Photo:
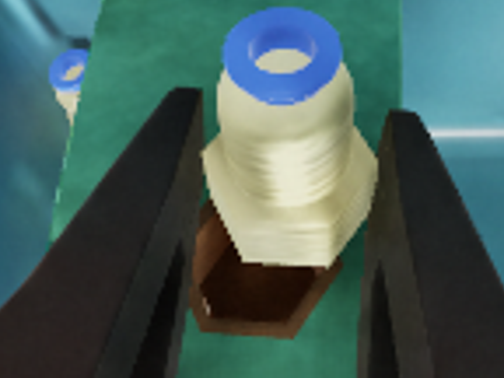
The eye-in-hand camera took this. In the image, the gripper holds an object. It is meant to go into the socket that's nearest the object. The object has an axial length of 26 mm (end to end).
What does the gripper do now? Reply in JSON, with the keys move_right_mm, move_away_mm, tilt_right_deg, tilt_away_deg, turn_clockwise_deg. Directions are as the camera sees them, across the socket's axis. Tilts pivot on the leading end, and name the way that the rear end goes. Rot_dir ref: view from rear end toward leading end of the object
{"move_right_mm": -5.9, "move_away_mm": 1.0, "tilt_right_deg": -2, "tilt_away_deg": -10, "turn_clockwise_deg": 0}
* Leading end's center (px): [292, 203]
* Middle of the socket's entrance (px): [254, 259]
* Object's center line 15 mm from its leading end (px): [286, 122]
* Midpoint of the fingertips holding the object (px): [291, 135]
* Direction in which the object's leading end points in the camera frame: [0.07, 0.60, 0.80]
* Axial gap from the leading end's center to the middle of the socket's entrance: 20 mm
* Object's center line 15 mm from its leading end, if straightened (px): [286, 144]
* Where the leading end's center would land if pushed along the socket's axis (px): [297, 258]
